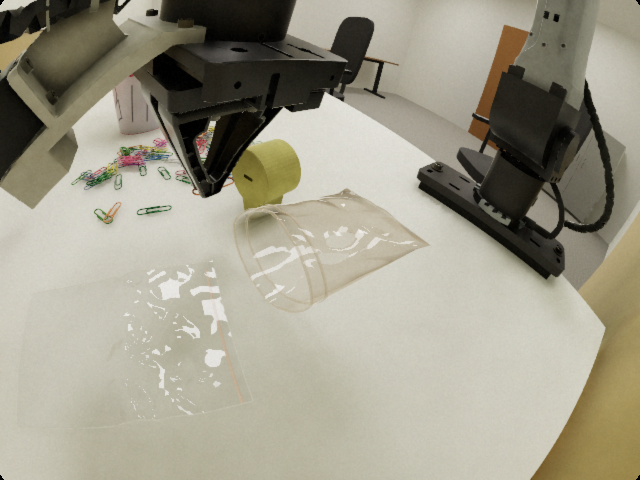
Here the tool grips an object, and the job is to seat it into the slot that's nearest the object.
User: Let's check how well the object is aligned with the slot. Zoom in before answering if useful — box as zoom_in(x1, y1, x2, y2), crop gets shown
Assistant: zoom_in(190, 120, 290, 220)
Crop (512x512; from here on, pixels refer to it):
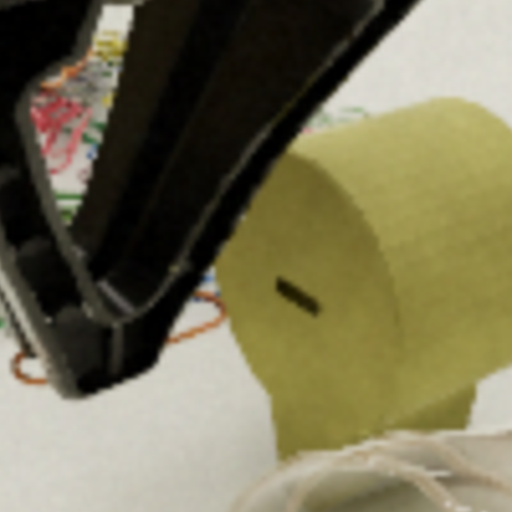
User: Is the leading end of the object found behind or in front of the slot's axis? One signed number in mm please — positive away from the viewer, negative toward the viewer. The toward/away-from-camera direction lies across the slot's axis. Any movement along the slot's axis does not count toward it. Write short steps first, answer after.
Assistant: Leading end at (221, 301), slot at (297, 297)
Gap along the axis ≈ 11.0 mm
Pushed straight in, it lands at (286, 276)
Its miss has a component of 3.5 px away from the viewer
Scale that way ≈ 3.89 px/mm
Offset = 3.5 / 3.89 = 0.9 mm
Answer: +0.9
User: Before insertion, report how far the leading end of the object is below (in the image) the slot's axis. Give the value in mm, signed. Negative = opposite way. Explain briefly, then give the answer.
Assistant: Leading end at (221, 301), slot at (297, 297)
Gap along the axis ≈ 11.0 mm
Pushed straight in, it lands at (286, 276)
Its miss has a component of 23.3 px toward the top of the picture
Scale that way ≈ 7.18 px/mm
Offset = 23.3 / 7.18 = 3.2 mm
Answer: -3.2
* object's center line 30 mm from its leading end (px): (26, 374)
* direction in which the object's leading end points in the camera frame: [0.63, -0.41, 0.66]
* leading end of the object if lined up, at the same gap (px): (232, 322)
